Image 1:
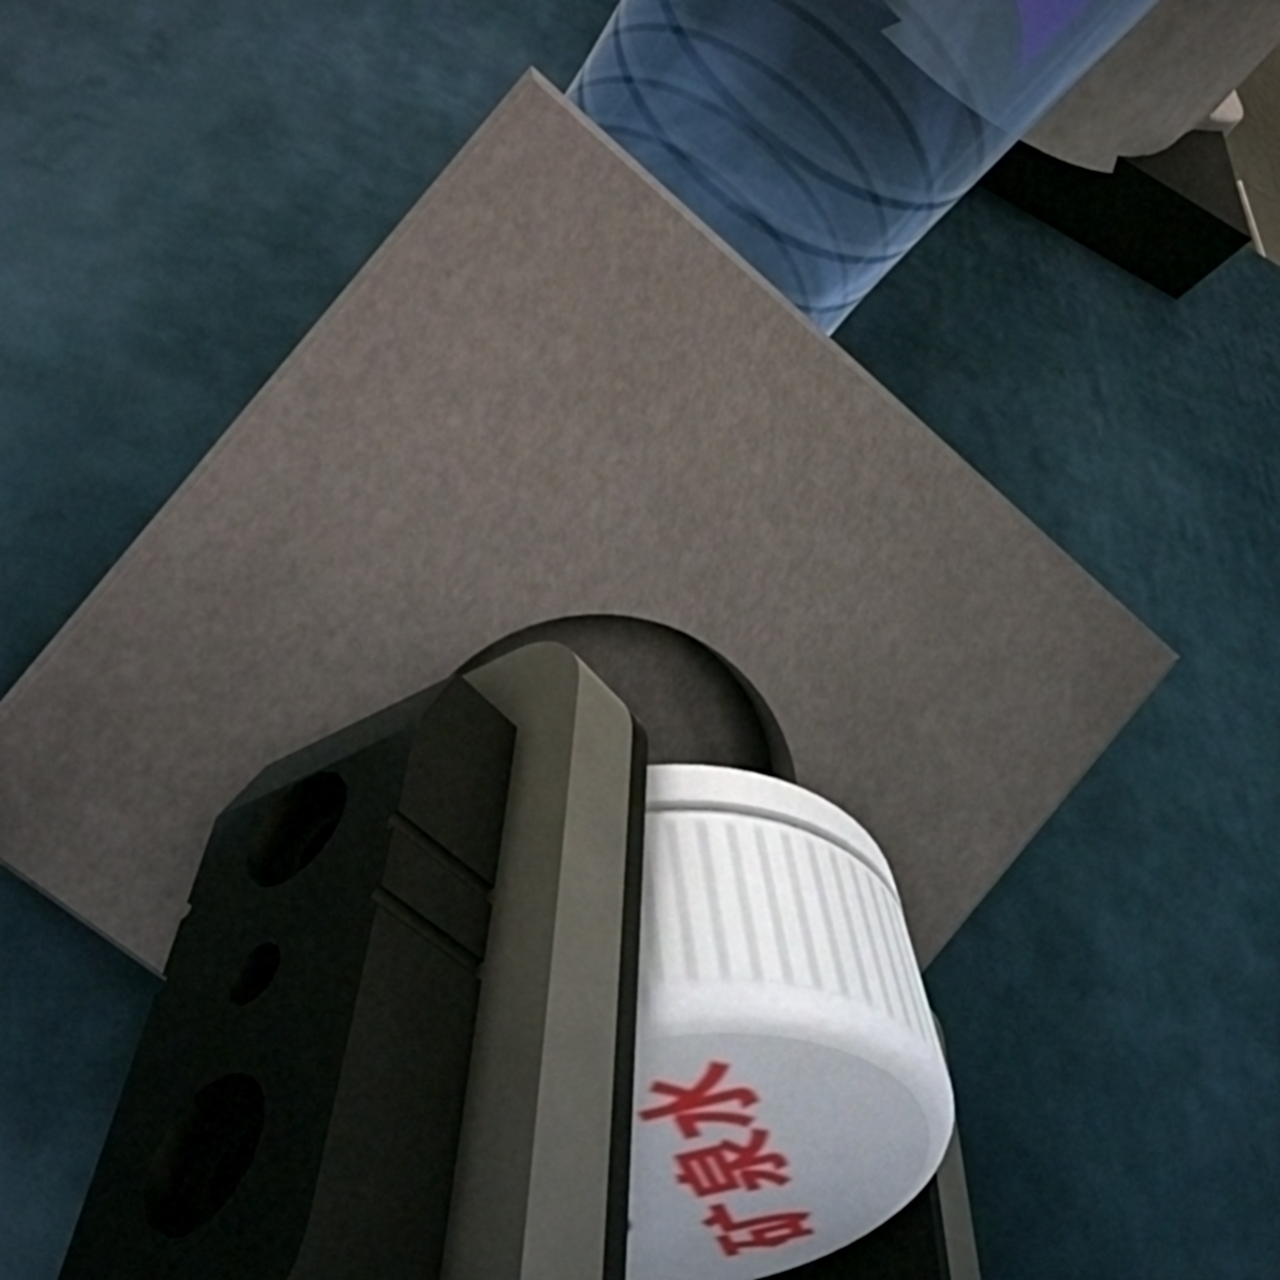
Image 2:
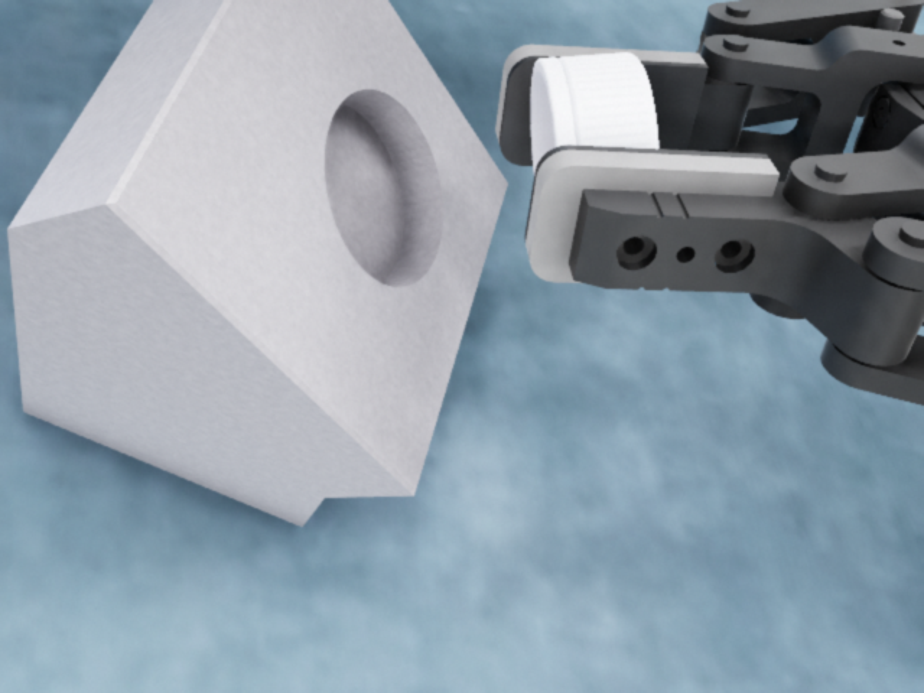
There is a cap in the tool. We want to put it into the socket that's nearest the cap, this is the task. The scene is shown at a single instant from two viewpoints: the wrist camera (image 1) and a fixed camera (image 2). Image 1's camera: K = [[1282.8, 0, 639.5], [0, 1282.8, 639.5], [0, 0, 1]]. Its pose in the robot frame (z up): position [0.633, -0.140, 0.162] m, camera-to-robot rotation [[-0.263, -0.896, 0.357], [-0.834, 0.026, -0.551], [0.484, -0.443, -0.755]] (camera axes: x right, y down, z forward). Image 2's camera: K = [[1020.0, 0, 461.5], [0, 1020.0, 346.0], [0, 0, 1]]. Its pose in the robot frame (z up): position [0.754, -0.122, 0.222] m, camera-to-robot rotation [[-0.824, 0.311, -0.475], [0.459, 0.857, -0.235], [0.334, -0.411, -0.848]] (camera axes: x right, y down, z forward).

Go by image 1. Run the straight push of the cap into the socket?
No. Swing the cap's tail end 34° up in the image, pivoting on its leading end. Then slide it straight in.
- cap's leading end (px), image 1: (650, 935)
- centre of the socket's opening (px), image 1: (597, 820)
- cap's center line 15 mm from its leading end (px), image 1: (675, 1145)
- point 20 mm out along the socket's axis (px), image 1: (624, 880)
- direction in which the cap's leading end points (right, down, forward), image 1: [-0.09, -0.64, 0.76]
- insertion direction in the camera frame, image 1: [-0.14, -0.10, 0.99]
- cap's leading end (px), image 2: (543, 155)
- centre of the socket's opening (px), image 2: (388, 188)
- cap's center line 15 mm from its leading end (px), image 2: (627, 147)
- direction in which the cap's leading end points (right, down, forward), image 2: [-0.99, 0.10, -0.04]
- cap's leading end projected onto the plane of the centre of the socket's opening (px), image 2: (387, 188)
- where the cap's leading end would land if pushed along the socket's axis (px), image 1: (597, 817)

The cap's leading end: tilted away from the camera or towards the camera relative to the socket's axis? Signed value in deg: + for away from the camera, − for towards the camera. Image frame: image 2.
-34

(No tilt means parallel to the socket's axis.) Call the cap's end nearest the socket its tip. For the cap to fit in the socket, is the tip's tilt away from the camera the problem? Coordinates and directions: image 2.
No
